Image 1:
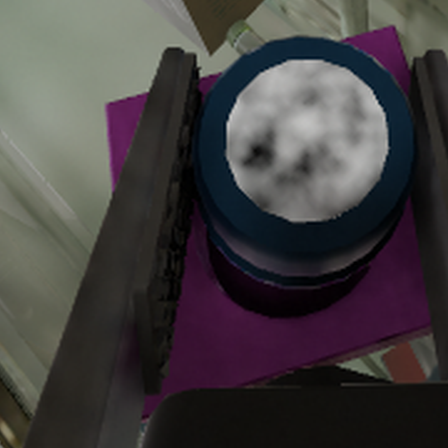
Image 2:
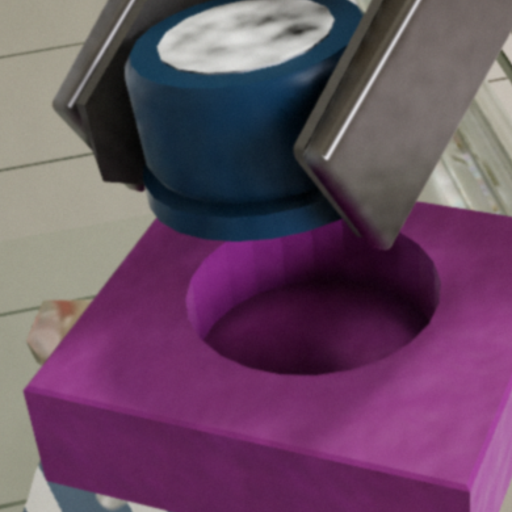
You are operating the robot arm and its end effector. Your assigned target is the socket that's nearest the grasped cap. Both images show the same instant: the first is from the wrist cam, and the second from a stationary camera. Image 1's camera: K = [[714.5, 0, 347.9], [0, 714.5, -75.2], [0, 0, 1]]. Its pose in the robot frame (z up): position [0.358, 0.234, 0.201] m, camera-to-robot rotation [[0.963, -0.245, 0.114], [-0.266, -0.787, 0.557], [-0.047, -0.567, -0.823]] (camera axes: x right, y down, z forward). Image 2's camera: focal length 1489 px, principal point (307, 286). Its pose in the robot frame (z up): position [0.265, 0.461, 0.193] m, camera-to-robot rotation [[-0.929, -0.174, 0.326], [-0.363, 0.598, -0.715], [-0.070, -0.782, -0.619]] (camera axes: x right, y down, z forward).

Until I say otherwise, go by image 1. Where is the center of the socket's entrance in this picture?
(289, 207)
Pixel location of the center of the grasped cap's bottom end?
(302, 173)
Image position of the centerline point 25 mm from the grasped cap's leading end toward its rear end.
(307, 135)
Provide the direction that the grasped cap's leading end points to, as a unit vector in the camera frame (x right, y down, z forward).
[-0.09, 0.54, 0.83]
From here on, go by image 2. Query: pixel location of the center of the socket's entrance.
(312, 290)
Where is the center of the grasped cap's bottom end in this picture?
(273, 174)
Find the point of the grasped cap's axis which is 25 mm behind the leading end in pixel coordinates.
(245, 33)
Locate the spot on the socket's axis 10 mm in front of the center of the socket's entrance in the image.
(308, 243)
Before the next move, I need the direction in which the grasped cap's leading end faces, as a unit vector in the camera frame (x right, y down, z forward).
[0.16, 0.83, 0.53]
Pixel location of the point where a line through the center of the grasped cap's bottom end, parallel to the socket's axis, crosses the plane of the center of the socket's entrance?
(284, 284)
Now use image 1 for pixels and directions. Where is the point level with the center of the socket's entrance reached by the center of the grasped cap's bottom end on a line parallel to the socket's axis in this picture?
(312, 201)
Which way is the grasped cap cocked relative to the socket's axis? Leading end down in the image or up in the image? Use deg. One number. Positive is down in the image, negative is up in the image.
-1
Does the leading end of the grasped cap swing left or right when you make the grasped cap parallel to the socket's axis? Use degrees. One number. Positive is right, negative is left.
8
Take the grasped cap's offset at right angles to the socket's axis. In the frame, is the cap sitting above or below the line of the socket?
Above
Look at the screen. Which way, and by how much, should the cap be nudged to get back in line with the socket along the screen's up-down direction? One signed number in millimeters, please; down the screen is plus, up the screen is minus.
+1.3 mm
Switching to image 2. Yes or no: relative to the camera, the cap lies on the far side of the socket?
Yes
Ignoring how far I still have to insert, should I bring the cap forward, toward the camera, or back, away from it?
I should bring it forward.
